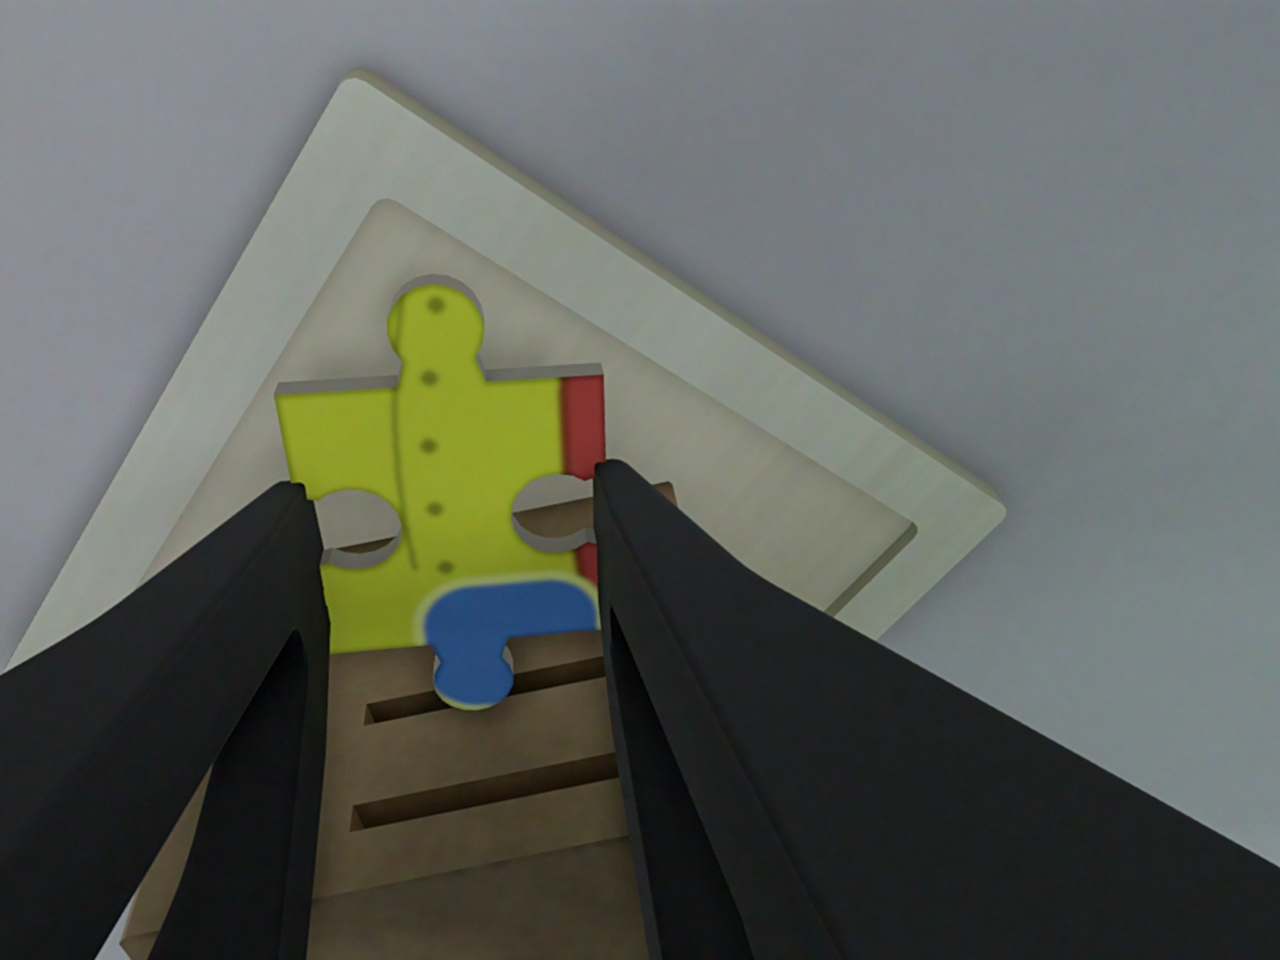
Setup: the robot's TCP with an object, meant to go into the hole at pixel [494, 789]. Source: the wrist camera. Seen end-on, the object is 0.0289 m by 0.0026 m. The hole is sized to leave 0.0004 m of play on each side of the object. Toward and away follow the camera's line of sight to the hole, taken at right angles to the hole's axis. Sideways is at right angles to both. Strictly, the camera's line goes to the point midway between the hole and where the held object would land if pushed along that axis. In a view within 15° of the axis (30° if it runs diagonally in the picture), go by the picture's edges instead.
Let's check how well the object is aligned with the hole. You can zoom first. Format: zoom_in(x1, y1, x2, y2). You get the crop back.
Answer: zoom_in(130, 210, 880, 960)
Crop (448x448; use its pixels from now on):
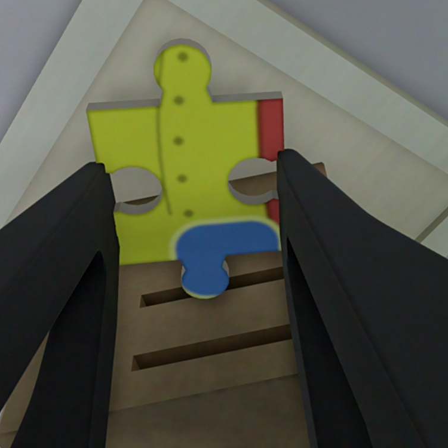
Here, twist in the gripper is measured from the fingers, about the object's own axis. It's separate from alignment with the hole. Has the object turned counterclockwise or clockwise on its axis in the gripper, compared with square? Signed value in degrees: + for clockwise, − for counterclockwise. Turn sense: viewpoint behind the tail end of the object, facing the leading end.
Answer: -0.5
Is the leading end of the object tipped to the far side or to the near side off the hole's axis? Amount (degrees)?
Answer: near side, 0.9 degrees
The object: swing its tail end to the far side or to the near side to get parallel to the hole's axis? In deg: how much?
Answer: near side, 0.9 degrees
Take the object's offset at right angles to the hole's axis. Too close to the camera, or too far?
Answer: Too far.
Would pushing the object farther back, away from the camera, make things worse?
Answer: Yes
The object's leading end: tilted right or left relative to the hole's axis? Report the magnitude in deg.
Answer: left, 10.1 degrees
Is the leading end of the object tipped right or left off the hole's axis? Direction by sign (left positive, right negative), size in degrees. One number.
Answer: +10.1
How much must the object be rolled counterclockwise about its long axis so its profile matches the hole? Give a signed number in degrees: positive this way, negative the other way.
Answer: -1.6
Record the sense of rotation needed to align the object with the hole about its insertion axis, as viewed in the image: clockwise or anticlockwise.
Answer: clockwise
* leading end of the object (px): x=207, y=293
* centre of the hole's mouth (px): x=217, y=346
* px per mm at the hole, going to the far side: 4.4
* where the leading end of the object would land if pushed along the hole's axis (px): x=211, y=305
